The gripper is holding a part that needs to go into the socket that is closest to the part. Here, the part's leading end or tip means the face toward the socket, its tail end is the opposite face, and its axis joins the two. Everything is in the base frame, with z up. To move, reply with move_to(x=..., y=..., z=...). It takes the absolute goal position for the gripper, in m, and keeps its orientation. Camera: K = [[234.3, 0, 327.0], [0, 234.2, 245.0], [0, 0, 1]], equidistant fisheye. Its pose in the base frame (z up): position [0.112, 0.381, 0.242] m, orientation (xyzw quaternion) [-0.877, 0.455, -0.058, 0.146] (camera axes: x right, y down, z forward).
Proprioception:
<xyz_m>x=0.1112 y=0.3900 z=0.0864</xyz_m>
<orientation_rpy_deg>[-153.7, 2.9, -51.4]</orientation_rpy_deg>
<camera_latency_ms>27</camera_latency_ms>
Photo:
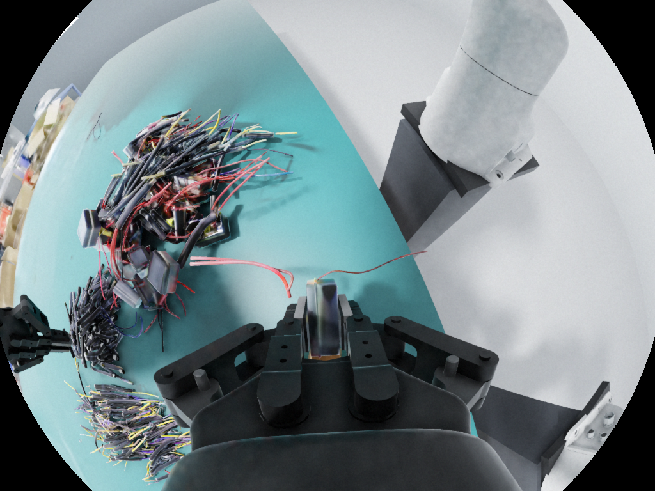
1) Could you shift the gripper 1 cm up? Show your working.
Now at x=0.1112 y=0.3900 z=0.0864
Move by x=0.0000 y=0.0000 z=0.0100
x: 0.1112 + 0.0000 = 0.1112
y: 0.3900 + 0.0000 = 0.3900
z: 0.0864 + 0.0100 = 0.0964
=> move_to(x=0.1112, y=0.3900, z=0.0964)
